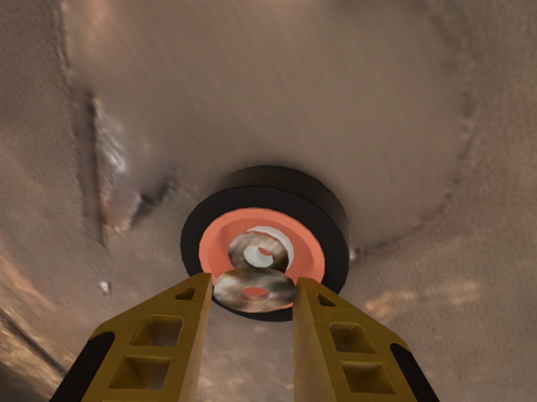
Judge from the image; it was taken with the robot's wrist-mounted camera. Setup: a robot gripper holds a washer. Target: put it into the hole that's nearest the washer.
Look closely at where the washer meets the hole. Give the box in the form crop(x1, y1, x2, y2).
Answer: crop(90, 162, 330, 402)
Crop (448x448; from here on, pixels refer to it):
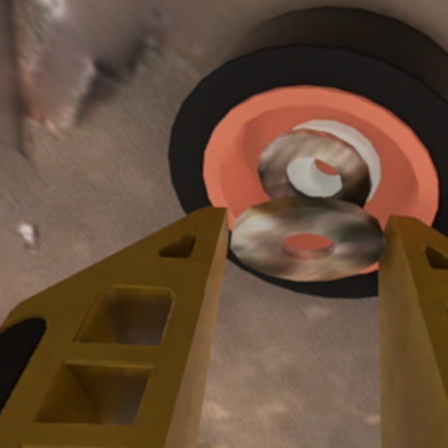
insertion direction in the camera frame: [0.23, -0.48, 0.85]
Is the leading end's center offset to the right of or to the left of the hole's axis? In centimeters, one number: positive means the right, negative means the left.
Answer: 0.21
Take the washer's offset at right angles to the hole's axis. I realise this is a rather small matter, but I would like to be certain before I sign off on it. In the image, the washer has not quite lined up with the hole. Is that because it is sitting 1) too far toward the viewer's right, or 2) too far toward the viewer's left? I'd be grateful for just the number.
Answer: 1
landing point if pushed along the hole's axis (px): (323, 196)
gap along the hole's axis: 1.19 cm
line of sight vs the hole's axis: 44 deg
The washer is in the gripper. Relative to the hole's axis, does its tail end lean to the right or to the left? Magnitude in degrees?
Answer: right, 17 deg
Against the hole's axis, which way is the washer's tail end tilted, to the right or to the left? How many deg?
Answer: right, 17 deg
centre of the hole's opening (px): (315, 190)
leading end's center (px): (308, 236)
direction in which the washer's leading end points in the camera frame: [0.00, -0.71, 0.70]
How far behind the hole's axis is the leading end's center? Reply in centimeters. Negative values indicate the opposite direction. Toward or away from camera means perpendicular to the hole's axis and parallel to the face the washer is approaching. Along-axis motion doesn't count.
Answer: 0.09
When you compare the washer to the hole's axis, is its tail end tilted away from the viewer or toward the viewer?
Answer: away
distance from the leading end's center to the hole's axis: 0.23 cm
